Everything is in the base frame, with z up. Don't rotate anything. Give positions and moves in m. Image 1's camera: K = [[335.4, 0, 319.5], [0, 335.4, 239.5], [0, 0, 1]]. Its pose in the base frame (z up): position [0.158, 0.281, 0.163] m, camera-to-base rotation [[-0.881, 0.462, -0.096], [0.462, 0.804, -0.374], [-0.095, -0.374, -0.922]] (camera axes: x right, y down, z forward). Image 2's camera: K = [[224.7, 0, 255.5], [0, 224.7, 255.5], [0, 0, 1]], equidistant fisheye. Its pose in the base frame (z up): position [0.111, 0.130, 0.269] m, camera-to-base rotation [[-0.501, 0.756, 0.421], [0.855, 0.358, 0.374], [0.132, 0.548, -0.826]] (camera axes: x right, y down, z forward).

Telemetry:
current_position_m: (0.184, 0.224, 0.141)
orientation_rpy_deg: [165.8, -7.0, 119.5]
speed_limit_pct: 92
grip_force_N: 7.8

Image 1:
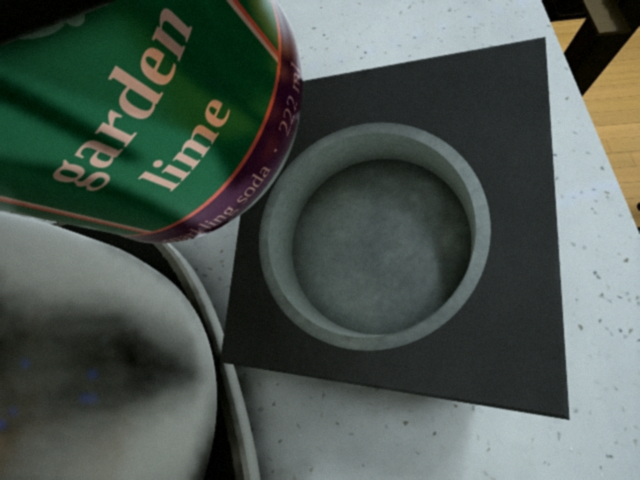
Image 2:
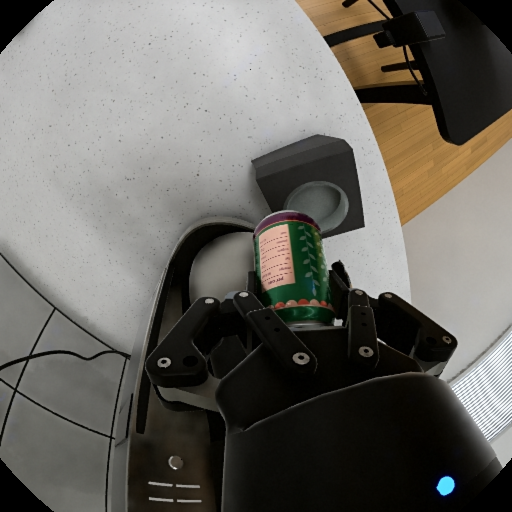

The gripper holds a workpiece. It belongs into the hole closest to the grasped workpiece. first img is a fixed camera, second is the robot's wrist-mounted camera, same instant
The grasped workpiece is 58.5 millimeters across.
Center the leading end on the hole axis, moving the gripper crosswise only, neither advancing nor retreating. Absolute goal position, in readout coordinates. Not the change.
(0.169, 0.254, 0.146)
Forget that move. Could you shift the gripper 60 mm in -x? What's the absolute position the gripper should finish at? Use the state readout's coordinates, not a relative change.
(0.124, 0.224, 0.141)
